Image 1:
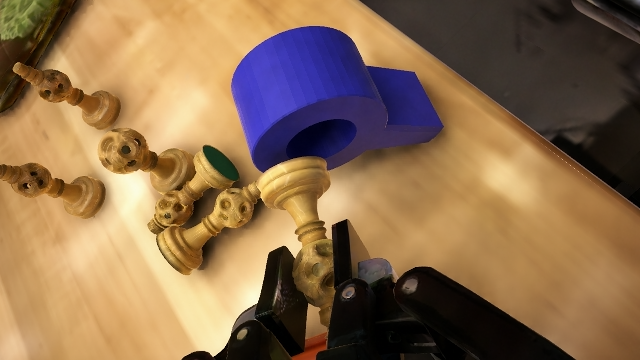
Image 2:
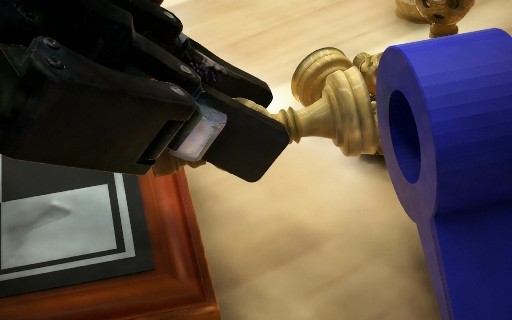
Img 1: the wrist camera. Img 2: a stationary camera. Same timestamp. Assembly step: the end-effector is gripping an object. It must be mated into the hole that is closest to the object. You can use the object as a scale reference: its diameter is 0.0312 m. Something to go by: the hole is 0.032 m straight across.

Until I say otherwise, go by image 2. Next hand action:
Tilt the object's back end 2 degrees toward the top of the picture and 3 degrees to the near side, pivoting on its leading end. Shift the object 11 mm toward the bottom of the picture and 13 mm to the near side. Then slide it straight in.
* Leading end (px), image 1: (291, 174)
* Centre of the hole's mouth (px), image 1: (321, 141)
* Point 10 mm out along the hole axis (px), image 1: (329, 161)
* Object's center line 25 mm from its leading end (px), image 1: (310, 228)
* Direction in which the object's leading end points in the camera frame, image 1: [-0.32, -0.88, 0.35]
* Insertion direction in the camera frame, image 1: [-0.32, -0.86, 0.41]
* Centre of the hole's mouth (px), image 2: (404, 136)
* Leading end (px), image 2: (363, 110)
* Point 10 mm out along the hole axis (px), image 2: (375, 142)
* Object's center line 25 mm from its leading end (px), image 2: (293, 126)
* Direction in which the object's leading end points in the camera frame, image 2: [0.97, -0.22, 0.09]
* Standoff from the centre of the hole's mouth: 9 mm
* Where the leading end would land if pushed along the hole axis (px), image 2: (387, 105)
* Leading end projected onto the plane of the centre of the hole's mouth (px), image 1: (285, 157)
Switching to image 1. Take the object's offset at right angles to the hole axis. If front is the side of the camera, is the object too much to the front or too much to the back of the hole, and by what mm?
Too much to the back, 2 mm.
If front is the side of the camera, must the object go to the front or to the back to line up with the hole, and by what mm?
To the front, 2 mm.
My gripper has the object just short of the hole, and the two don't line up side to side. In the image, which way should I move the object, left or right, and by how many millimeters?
Right, 17 mm
